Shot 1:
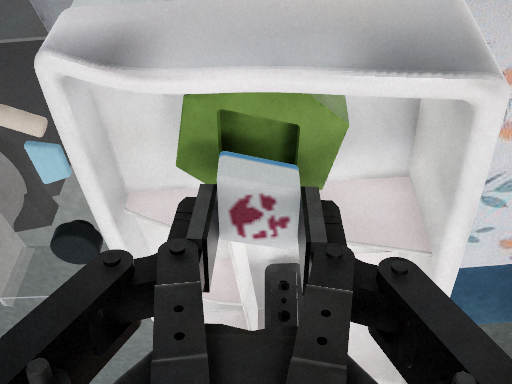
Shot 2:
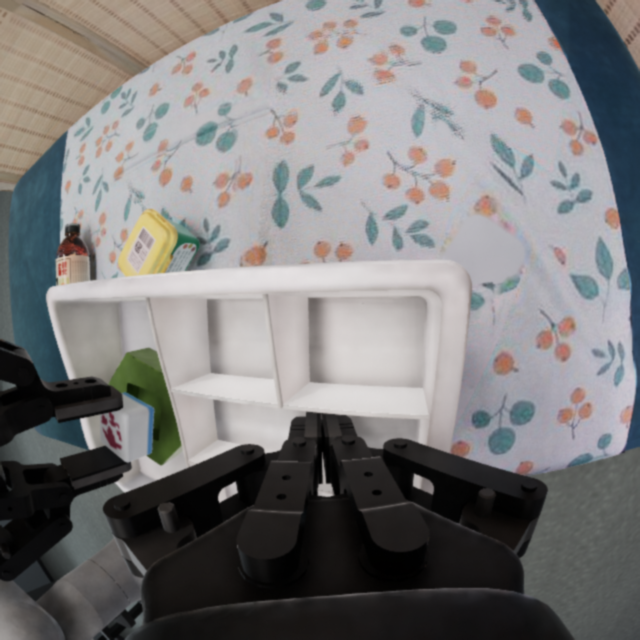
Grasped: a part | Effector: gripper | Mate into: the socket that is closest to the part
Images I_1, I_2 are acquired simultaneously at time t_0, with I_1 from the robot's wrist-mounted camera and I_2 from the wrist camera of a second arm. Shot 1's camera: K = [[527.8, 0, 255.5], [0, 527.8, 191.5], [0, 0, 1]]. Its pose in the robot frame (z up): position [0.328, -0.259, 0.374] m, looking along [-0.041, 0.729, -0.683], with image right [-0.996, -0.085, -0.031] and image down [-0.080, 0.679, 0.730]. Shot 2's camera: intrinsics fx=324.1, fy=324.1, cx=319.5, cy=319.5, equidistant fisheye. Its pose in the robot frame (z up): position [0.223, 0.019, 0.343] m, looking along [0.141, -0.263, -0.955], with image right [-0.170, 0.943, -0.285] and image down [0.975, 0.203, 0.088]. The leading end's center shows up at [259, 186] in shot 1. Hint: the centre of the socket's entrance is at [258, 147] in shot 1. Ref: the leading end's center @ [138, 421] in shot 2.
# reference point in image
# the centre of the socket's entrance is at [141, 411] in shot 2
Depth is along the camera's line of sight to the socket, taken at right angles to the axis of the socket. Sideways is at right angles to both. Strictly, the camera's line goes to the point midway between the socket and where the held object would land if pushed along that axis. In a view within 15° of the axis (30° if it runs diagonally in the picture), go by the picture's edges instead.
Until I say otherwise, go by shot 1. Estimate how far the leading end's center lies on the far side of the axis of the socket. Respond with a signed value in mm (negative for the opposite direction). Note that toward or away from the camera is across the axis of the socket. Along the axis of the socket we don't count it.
+10.0
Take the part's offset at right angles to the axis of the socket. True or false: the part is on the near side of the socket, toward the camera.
False
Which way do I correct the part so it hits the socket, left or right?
left
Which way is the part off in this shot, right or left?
It's off to the right.
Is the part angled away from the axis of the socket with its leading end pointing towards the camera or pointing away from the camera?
away
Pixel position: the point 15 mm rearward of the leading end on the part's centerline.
[259, 210]
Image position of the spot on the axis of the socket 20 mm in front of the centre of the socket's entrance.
[257, 183]
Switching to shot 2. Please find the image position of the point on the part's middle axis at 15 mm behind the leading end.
[117, 428]
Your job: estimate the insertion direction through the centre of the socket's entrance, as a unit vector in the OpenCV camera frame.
[0.28, -0.09, 0.95]
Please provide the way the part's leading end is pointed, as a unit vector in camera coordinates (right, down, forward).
[0.43, -0.04, 0.90]
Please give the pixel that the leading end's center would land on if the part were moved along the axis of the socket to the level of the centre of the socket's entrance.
[152, 415]
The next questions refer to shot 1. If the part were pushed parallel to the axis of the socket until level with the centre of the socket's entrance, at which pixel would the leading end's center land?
[259, 165]
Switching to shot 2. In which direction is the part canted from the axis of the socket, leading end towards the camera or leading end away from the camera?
towards
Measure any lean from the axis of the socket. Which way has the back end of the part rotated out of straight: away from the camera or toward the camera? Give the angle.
Away from the camera, 7°
